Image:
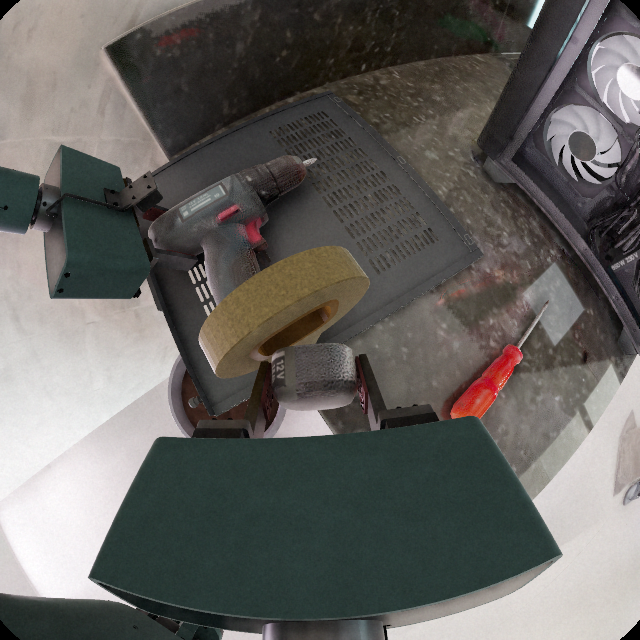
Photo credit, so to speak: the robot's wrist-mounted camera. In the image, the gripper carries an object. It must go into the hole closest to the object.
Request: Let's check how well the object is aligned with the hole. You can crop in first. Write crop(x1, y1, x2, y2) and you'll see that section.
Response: crop(210, 270, 380, 440)
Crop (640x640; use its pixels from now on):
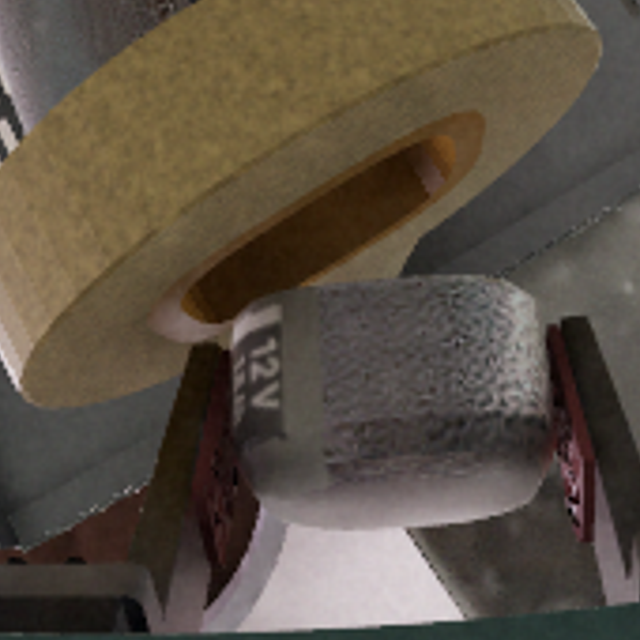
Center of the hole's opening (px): (324, 236)
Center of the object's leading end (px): (388, 336)
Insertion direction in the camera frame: [-0.54, -0.82, 0.20]
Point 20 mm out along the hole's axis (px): (383, 330)
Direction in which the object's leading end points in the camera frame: [-0.07, -0.86, 0.50]
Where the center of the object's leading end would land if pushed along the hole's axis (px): (325, 235)
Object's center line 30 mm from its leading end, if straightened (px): (480, 479)
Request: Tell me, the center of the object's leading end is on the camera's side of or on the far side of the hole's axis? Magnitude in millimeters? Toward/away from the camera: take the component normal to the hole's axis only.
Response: Can't tell exactly from this view: probably between 3.0 mm to the camera's side and 11.0 mm to the far side. A closer look or another angle would help.
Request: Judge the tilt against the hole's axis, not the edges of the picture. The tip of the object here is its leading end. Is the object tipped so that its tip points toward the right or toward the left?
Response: Its tip points toward the right.
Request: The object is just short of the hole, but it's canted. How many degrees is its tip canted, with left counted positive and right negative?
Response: -26°
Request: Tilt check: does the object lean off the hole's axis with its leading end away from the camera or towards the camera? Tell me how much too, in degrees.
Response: Away, 19°
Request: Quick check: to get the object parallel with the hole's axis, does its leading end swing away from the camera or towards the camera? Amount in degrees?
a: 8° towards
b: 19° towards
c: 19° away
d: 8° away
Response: b
